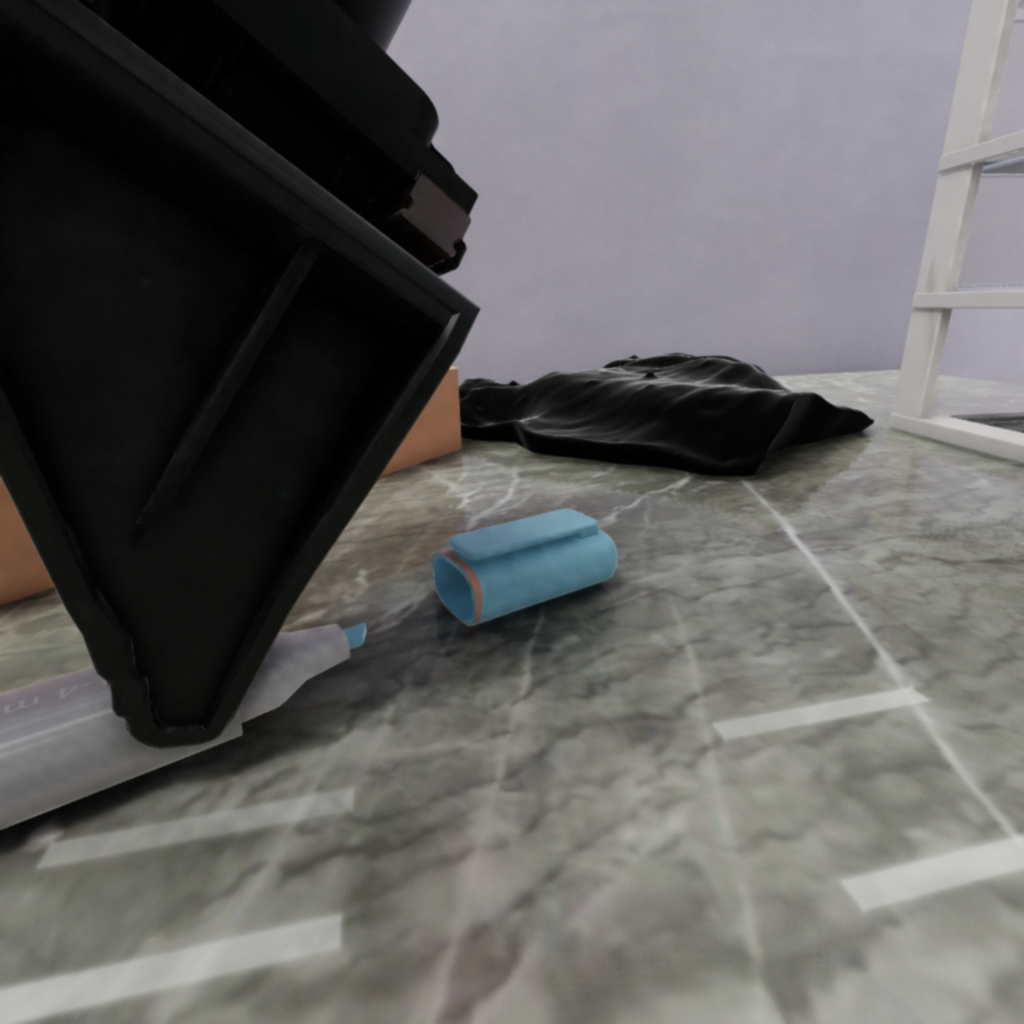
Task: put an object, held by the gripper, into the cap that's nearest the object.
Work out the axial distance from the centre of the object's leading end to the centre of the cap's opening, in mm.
24.1 mm
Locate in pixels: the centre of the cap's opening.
x=452, y=588
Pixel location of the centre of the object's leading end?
x=368, y=629
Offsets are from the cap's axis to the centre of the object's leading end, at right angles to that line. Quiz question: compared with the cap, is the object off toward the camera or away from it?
Toward it
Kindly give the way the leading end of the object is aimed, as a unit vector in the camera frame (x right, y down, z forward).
[0.81, -0.21, 0.54]
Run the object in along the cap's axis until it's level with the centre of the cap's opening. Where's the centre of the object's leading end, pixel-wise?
x=469, y=598
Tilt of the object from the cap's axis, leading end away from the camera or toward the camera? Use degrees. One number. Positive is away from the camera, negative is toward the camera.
3
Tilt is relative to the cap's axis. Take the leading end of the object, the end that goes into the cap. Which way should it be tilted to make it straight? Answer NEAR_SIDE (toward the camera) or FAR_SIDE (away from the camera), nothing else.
NEAR_SIDE
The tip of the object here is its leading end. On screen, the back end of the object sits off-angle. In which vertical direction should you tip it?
Up
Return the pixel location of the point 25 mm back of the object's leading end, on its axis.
x=241, y=672
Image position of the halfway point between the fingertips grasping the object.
x=91, y=696
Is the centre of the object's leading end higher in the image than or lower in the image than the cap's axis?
Lower
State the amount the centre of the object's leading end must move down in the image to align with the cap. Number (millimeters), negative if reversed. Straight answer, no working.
-3.4
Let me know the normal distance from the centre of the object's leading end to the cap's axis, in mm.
9.0 mm
